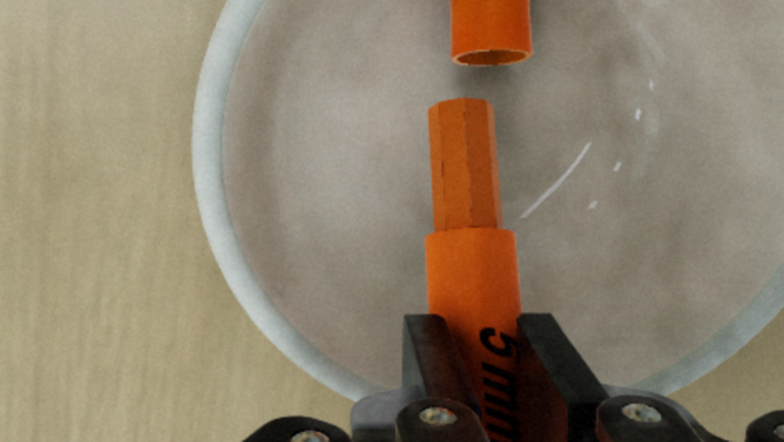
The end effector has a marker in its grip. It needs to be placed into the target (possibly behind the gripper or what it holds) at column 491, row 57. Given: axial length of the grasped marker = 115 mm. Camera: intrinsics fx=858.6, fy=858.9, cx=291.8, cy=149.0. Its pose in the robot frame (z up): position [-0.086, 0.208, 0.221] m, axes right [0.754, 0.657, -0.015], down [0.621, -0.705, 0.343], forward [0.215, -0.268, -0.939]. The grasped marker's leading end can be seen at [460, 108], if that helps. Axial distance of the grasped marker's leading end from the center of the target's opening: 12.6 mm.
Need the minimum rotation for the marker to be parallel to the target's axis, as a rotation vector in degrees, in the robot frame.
[8, 7, 0]
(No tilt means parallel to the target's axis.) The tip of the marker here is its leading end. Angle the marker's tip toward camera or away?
toward
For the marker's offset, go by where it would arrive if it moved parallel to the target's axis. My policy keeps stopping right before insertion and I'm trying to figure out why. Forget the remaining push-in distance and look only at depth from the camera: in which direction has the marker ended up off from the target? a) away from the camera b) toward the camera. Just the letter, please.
b
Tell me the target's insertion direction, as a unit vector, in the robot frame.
[-0.60, 0.67, -0.45]
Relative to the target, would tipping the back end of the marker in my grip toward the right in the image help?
No
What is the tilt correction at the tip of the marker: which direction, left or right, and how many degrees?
Right, 2°
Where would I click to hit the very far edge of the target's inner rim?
[490, 64]
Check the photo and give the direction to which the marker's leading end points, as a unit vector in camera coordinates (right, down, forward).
[-0.01, -0.96, 0.29]
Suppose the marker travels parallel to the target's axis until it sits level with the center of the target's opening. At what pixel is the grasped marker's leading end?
[458, 49]
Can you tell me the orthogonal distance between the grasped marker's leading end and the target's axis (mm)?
12 mm
